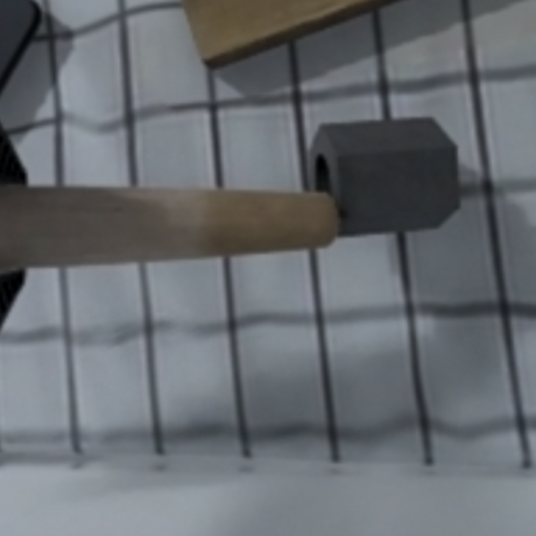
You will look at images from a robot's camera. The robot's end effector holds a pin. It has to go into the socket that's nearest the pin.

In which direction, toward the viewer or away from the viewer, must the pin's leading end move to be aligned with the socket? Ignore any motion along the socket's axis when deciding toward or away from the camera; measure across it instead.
Away
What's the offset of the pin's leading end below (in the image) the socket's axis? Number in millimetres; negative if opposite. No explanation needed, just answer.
14
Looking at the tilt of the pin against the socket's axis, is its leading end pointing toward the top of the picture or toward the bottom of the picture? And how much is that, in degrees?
Down, 4°
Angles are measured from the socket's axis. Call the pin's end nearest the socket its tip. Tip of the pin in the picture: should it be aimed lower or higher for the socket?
higher
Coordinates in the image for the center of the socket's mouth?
(322, 182)
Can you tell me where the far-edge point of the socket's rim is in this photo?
(315, 183)
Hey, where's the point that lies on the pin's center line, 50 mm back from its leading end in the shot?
(185, 223)
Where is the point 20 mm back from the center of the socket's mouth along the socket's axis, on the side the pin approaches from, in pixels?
(268, 186)
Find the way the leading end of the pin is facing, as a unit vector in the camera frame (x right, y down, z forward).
[0.99, 0.00, 0.15]
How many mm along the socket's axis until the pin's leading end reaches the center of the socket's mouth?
1 mm
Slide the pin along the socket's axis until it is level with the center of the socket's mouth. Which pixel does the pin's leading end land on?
(338, 220)
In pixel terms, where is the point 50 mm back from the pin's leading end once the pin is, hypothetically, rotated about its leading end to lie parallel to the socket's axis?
(185, 233)
